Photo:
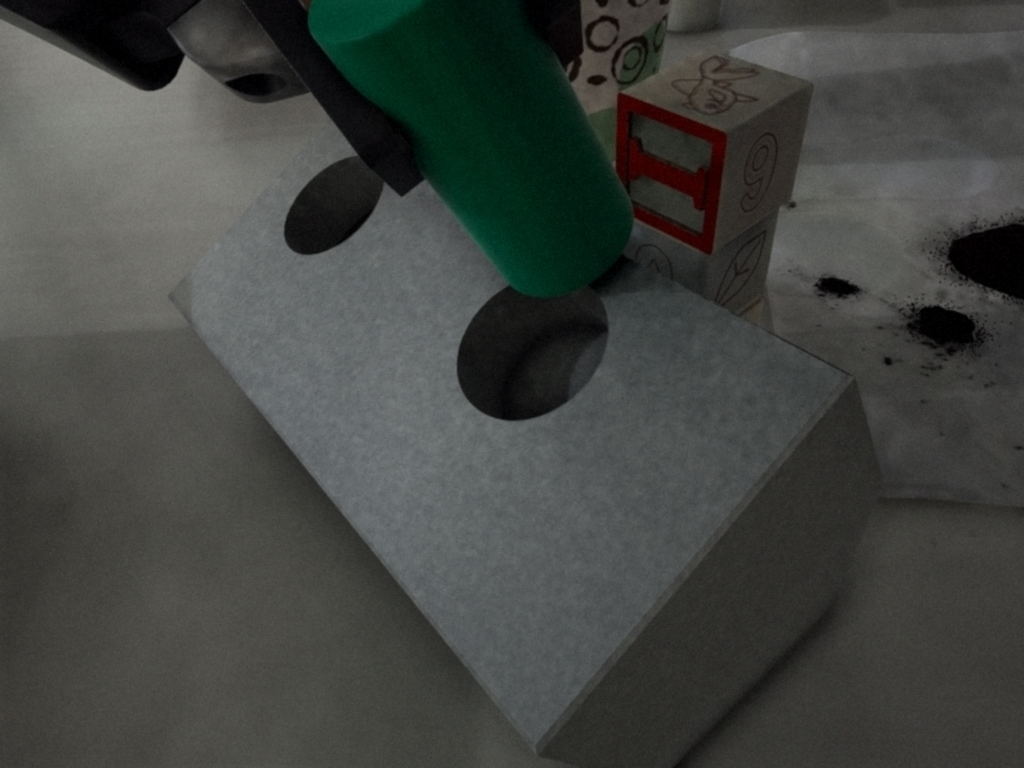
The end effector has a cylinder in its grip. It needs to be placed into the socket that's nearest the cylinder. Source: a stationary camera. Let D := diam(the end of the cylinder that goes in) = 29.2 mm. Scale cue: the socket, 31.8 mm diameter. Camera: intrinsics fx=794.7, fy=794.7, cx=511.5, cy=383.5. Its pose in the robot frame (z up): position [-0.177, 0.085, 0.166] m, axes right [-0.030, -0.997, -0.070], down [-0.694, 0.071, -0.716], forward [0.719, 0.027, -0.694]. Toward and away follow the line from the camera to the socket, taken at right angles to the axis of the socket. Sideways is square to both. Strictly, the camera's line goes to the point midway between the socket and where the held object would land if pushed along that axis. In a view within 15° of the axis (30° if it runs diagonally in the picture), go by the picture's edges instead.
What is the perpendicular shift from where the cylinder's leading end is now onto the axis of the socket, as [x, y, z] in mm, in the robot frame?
[-19.2, 9.1, -8.7]
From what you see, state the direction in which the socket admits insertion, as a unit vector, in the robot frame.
[0.21, -0.40, -0.89]
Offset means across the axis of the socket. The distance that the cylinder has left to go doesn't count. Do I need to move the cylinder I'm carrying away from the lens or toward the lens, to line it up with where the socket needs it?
I need to move it toward the lens.
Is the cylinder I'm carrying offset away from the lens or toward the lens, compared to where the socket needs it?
It's offset away from the lens.
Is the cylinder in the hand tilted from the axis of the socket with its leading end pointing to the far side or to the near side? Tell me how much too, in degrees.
1° to the near side
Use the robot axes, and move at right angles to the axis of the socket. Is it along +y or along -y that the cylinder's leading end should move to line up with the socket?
+y
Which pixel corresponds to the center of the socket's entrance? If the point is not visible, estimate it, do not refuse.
[529, 344]
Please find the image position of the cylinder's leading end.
[564, 236]
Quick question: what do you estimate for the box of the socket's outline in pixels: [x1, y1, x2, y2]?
[456, 273, 608, 420]
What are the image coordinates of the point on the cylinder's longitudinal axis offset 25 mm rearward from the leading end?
[504, 145]
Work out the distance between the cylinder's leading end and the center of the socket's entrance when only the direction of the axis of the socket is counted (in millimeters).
1.9
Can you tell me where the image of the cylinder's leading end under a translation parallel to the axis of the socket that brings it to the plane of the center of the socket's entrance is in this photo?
[568, 242]
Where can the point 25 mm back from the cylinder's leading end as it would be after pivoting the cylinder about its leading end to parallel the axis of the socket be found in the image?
[505, 147]
